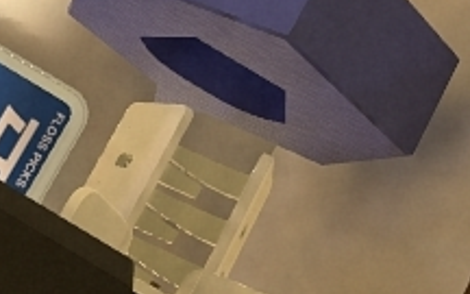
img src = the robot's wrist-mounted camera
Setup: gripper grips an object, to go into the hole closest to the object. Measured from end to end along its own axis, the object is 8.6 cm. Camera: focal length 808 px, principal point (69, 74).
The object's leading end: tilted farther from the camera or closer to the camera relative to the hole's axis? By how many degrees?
farther, 3.9 degrees
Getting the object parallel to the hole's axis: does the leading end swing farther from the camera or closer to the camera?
closer
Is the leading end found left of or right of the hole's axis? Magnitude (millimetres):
right, 4 mm
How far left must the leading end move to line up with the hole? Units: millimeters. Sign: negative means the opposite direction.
4
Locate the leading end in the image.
(208, 139)
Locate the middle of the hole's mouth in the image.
(218, 76)
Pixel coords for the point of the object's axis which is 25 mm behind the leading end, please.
(149, 250)
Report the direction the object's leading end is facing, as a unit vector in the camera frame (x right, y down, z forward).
[0.49, -0.83, 0.24]
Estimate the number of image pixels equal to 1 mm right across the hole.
5.0
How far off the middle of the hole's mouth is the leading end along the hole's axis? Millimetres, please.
12 mm
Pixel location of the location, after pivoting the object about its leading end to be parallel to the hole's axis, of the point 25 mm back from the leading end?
(147, 250)
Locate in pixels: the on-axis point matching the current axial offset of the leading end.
(189, 128)
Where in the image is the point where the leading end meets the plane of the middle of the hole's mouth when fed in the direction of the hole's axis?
(237, 87)
